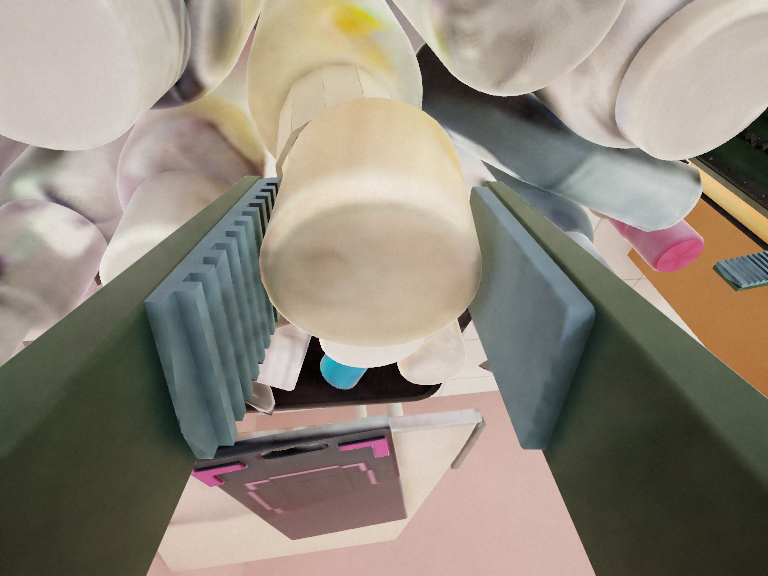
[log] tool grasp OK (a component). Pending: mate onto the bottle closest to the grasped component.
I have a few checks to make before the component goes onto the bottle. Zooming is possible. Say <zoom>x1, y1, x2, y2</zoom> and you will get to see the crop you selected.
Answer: <zoom>200, 70, 530, 400</zoom>
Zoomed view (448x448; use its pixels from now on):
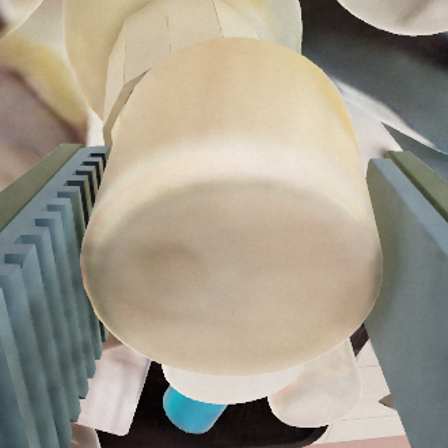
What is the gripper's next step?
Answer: Swing the component's back end 7° to the right, pivoting on its leading end. Shift the component 6.0 mm to the left and 0.7 mm away from the viewer. Then slide it straight on.
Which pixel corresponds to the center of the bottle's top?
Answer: (201, 150)
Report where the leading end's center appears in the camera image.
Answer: (237, 157)
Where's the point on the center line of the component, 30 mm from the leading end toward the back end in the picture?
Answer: (236, 282)
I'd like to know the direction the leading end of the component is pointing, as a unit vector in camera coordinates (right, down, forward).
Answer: [-0.01, -0.72, 0.69]
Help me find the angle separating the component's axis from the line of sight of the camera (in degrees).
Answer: 32°
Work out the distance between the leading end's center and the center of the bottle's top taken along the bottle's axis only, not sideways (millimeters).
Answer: 5.4 mm
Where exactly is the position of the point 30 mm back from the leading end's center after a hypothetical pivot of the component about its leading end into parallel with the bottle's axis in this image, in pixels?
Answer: (266, 283)
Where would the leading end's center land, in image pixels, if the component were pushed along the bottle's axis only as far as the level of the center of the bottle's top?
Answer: (233, 141)
